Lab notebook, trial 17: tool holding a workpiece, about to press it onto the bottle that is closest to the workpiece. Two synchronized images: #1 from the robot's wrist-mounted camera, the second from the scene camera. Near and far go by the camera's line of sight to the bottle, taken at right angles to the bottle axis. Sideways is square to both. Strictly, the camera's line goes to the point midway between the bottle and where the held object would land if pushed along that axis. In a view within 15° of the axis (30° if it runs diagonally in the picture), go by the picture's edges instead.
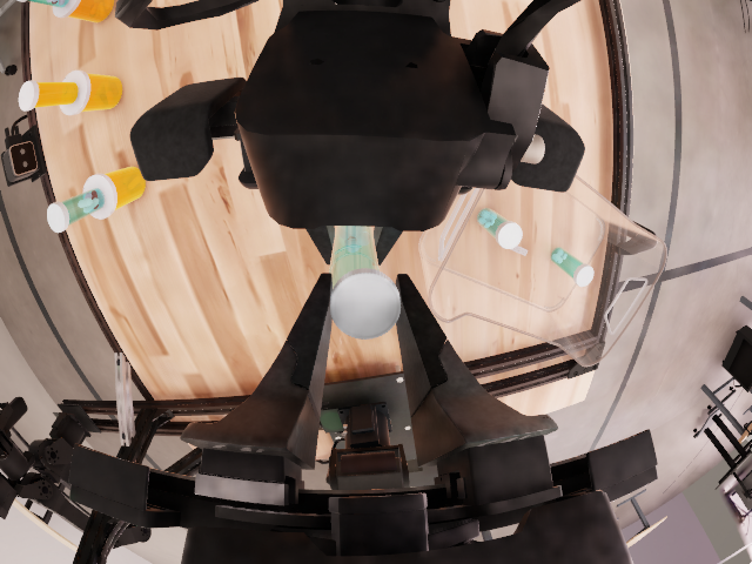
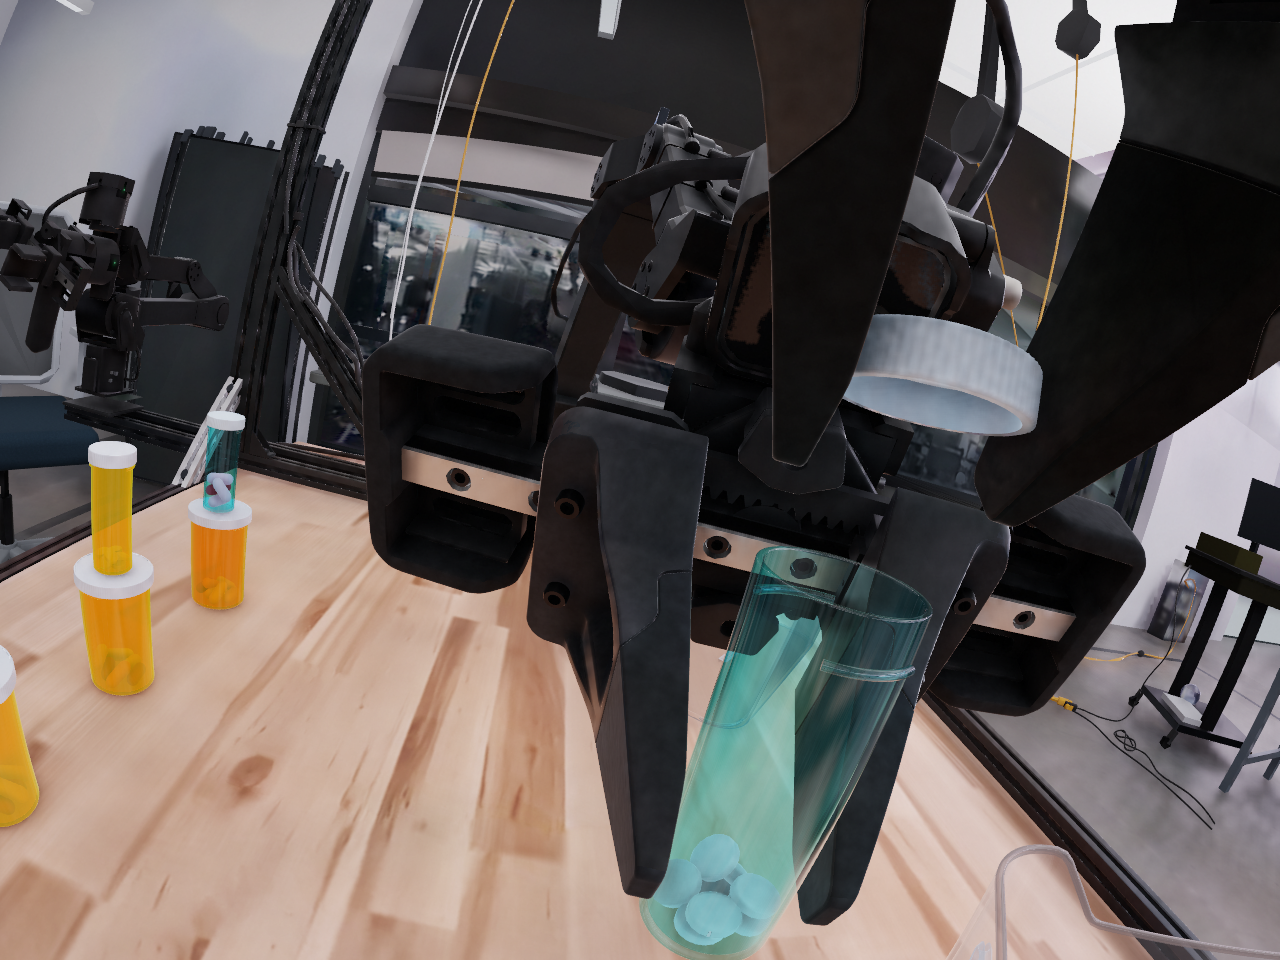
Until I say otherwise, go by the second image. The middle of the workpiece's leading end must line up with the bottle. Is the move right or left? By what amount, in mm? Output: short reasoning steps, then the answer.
Leading end at (928, 407), bottle at (846, 579)
Gap along the axis ≈ 22.4 mm
Pushed straight on, it lands at (872, 584)
Its miss has a component of 26.4 px right
Scale that way ≈ 8.07 px/mm
Offset = 26.4 / 8.07 = 3.3 mm
So: left, 3.3 mm

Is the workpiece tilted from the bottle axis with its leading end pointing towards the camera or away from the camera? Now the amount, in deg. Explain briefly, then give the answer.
Leading end at (928, 407)
10 mm back along its center line: (942, 328)
If it were straight, that would be at (949, 326)
The difference has a component of 2.3 px away from the camera
At about 1.41 px/mm, that's 2.3 / 1.41 = 1.6 mm
Its rear end leans asin(1.6 / 10) = 9° that way, so its leading end points towards the camera
So: towards, 9 deg

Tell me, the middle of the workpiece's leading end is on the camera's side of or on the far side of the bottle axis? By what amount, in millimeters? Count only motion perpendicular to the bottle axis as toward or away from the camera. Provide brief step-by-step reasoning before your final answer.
The second image: leading end at (928, 407), bottle at (846, 579)
The first image: leading end at (364, 301), bottle at (354, 276)
Let g be the gap along the axis, d the offset away from the second image's camera, and s the offset to the right in the second image
s ≈ 3.3 mm
In the second image it looks 22.1 mm out along the axis: 0.97 g + 0.25 d - 0.01 s = 22.1
In the first image it looks 9.4 mm out along the axis: 0.44 g - 0.83 d + 0.34 s = 9.4
Solving: g = 22.3 mm, d = 1.9 mm
So: far side, 1.9 mm

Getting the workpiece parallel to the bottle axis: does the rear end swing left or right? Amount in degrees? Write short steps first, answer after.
Leading end at (928, 407)
10 mm back along its center line: (942, 328)
If it were straight, that would be at (949, 326)
The difference has a component of 6.3 px left
At about 8.19 px/mm, that's 6.3 / 8.19 = 0.8 mm
Its rear end leans asin(0.8 / 10) = 5° that way, so its leading end points right
So: right, 5 deg
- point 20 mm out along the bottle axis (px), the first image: (355, 299)
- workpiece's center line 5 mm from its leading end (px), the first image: (365, 306)
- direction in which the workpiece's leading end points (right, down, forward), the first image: [-0.06, -0.29, 0.96]
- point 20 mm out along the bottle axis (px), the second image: (897, 418)
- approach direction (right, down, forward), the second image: [-0.25, 0.95, 0.19]
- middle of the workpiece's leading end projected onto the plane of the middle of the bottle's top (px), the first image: (362, 275)

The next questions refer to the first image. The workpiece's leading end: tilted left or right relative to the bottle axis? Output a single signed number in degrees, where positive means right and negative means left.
0

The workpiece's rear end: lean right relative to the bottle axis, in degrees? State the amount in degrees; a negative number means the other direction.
0
